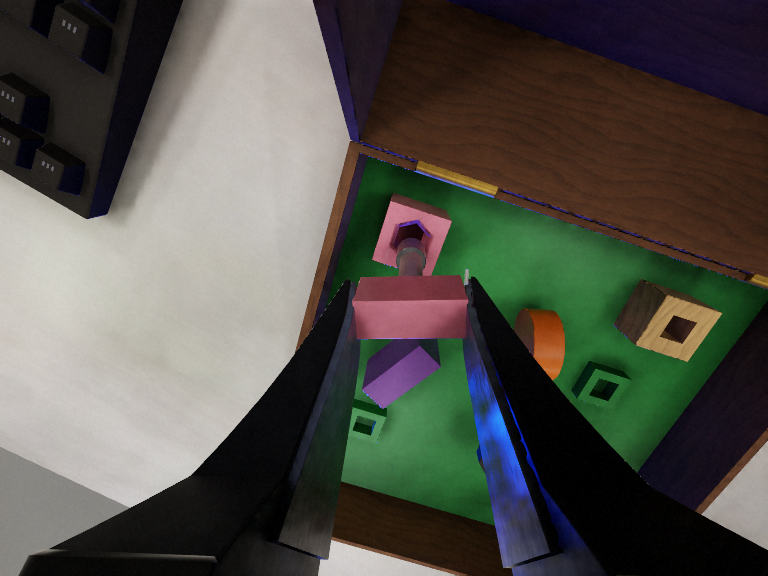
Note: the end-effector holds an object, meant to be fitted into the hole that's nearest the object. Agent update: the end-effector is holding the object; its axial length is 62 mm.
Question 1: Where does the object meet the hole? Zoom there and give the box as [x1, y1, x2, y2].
[350, 190, 460, 300]
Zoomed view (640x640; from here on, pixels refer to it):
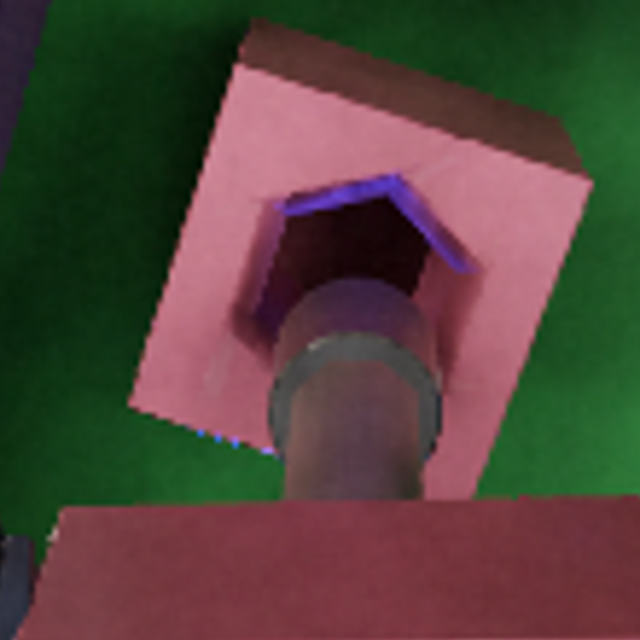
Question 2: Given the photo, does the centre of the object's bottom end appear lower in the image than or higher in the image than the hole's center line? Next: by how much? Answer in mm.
Lower, 3.8 mm
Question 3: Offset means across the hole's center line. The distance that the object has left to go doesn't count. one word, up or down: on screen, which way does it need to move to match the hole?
up
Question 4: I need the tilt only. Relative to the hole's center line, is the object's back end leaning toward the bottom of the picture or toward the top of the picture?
Down
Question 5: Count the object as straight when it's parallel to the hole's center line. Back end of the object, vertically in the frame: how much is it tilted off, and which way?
2°, down
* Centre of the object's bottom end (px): [355, 354]
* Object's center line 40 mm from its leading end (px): [352, 571]
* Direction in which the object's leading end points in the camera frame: [0.07, -0.38, 0.92]
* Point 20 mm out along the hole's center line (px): [355, 376]
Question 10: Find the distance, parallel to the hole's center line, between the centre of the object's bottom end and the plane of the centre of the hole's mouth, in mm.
Can't tell exactly when looking along the axis: roughly 0 to 13 mm. A side view would settle it.
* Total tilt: 2°
